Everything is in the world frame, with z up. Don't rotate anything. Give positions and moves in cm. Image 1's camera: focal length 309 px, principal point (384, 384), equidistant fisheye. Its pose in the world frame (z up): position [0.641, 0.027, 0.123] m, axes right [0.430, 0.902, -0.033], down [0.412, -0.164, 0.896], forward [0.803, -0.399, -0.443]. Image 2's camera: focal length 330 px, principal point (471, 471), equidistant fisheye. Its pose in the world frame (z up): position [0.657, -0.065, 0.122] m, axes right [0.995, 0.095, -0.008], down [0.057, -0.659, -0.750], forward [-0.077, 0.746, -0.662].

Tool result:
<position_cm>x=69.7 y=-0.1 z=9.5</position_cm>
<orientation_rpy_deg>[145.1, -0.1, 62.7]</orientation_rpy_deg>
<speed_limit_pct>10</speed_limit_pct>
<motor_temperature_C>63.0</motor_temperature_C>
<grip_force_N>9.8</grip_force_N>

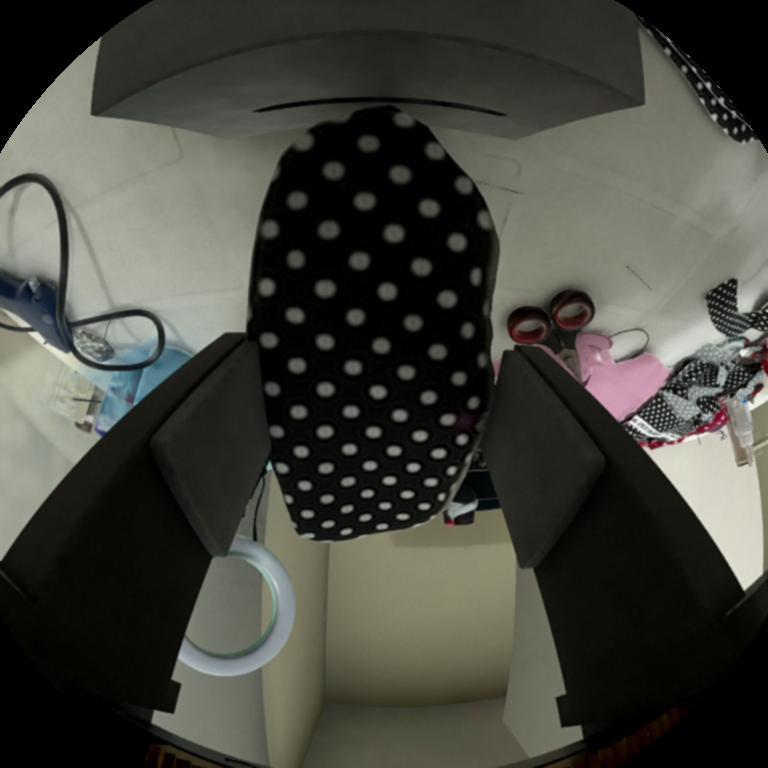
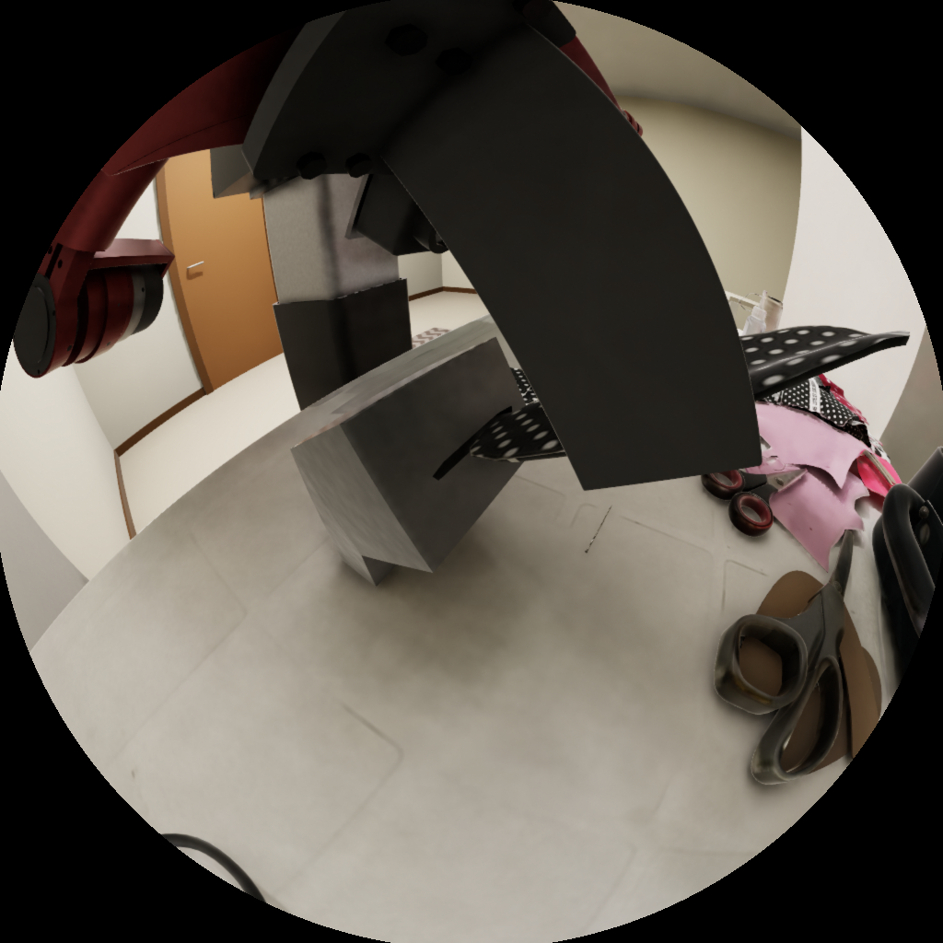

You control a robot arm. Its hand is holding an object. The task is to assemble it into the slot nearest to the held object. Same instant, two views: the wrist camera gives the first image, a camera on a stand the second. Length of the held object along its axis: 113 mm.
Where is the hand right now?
x=69.7 y=-0.1 z=9.5
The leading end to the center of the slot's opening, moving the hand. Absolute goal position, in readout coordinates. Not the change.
x=69.6 y=0.0 z=9.4
